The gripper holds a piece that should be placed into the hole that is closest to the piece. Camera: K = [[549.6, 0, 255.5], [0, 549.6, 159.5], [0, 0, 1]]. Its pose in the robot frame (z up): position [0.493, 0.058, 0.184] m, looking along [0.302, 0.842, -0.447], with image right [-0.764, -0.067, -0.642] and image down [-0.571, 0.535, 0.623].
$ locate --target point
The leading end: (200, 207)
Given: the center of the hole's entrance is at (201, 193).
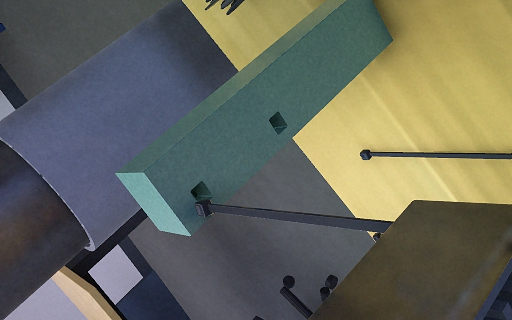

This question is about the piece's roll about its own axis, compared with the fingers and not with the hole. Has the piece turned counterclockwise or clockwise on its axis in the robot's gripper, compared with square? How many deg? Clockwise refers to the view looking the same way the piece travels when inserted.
Clockwise, 17°
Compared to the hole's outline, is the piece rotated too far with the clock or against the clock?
with
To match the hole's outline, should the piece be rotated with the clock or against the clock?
against
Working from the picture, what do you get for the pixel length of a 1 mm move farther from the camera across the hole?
2.6
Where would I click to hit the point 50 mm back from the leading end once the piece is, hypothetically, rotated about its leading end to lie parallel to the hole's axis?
(290, 216)
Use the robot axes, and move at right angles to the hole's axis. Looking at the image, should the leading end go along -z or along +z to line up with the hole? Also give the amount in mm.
-z, 4 mm
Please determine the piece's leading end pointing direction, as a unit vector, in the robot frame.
[0.67, 0.74, 0.00]
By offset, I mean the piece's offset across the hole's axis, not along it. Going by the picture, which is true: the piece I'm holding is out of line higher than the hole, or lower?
lower
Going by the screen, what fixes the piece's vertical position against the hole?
Bring it higher
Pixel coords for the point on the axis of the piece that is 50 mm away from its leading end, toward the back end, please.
(292, 218)
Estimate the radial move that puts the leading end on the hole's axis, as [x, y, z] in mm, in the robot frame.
[2.3, -2.0, -3.6]
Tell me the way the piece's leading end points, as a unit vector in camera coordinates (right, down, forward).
[-0.56, 0.02, 0.83]
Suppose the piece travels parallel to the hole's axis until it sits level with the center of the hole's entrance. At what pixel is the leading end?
(199, 207)
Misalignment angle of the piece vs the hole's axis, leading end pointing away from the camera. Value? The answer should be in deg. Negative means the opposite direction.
-1
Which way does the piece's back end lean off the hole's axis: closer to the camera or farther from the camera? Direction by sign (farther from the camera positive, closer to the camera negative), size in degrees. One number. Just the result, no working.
1
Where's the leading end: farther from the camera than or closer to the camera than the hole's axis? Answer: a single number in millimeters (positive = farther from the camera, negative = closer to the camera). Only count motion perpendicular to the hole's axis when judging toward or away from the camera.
0
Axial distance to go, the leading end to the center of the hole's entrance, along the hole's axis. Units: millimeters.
0 mm
